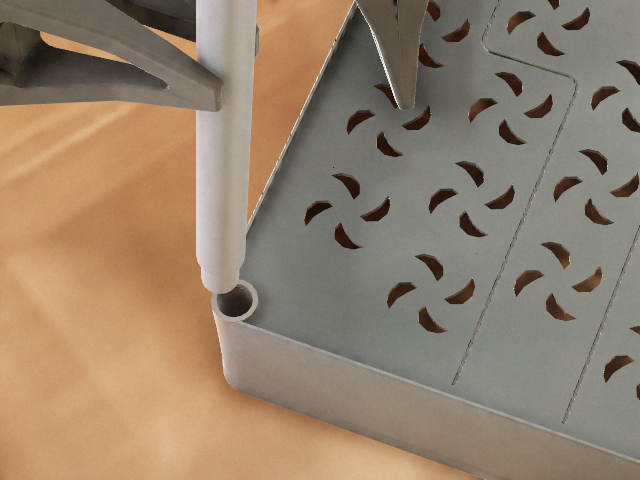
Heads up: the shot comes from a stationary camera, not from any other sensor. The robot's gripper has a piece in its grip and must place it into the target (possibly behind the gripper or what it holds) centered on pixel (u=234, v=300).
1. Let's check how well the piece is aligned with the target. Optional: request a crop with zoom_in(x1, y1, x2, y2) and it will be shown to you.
zoom_in(130, 140, 390, 400)
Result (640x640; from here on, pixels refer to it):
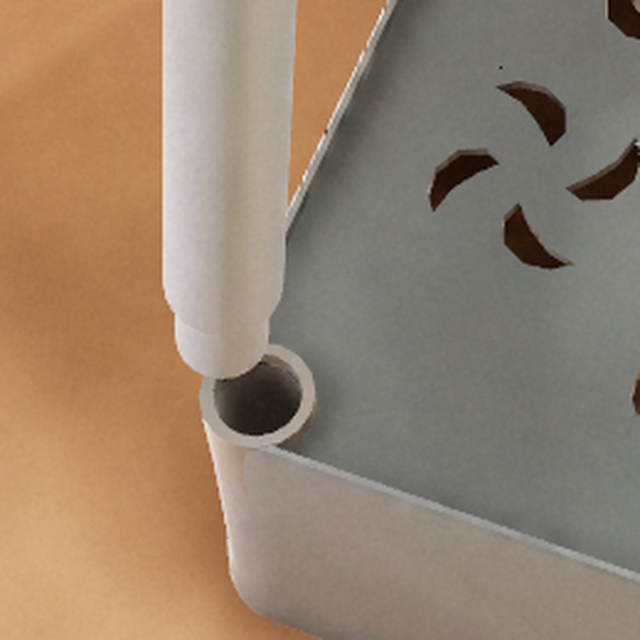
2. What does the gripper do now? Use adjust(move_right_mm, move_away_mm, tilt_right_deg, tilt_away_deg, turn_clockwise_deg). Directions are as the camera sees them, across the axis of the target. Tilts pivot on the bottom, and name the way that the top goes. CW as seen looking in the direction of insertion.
adjust(2.9, 8.7, -6, 4, 0)
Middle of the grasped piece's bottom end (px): (222, 336)
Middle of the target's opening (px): (257, 394)
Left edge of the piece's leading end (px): (176, 345)
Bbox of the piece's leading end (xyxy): [176, 294, 267, 378]
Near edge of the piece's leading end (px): (231, 378)
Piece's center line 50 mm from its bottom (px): (225, 177)
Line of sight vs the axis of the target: 26.7 degrees
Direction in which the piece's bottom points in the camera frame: [-0.05, 0.42, 0.91]
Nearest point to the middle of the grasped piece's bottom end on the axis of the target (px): (230, 276)
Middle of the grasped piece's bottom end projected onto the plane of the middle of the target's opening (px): (249, 453)
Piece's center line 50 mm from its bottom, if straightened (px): (180, 161)
